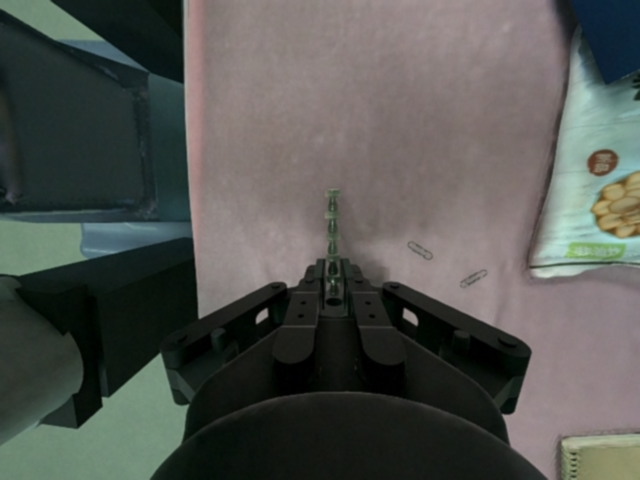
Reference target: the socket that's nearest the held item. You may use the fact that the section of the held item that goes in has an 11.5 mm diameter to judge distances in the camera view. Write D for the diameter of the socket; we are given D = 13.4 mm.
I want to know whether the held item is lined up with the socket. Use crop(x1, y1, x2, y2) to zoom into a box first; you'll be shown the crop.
crop(280, 220, 380, 320)
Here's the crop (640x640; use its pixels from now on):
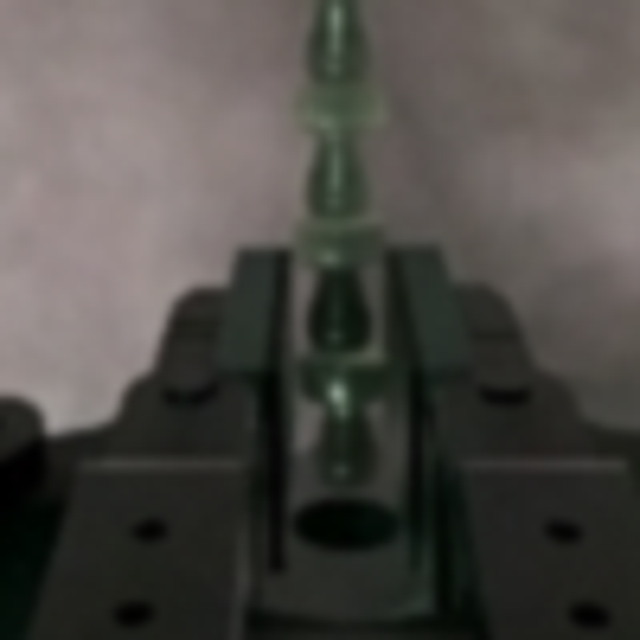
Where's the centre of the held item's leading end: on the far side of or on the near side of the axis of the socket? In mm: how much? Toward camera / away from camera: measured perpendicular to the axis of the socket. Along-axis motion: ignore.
3.8 mm to the far side
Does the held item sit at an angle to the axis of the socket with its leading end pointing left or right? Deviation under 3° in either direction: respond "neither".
neither
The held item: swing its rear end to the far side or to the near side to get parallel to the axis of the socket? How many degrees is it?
6.7° to the near side
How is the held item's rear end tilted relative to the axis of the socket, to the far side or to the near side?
Far side
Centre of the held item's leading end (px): (346, 484)
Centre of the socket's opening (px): (346, 523)
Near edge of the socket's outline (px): (346, 551)
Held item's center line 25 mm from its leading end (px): (344, 280)
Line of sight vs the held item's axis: 71.2°
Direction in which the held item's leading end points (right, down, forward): [0.02, 1.00, 0.06]
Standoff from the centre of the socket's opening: 3.1 mm
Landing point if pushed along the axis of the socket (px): (346, 508)
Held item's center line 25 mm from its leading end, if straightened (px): (345, 286)
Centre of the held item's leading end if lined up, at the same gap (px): (346, 498)
